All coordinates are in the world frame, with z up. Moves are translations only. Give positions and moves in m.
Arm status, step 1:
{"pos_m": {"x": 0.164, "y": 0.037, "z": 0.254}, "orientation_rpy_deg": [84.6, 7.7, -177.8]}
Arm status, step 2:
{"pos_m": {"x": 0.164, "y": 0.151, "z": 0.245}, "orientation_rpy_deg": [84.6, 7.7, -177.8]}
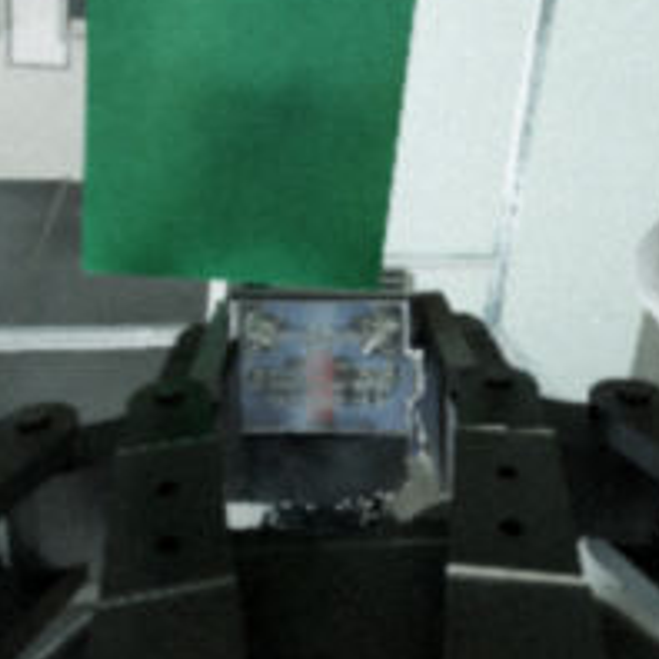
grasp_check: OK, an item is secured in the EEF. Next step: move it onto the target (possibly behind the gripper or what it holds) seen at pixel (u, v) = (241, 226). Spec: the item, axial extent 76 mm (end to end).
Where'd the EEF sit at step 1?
{"x": 0.164, "y": 0.037, "z": 0.254}
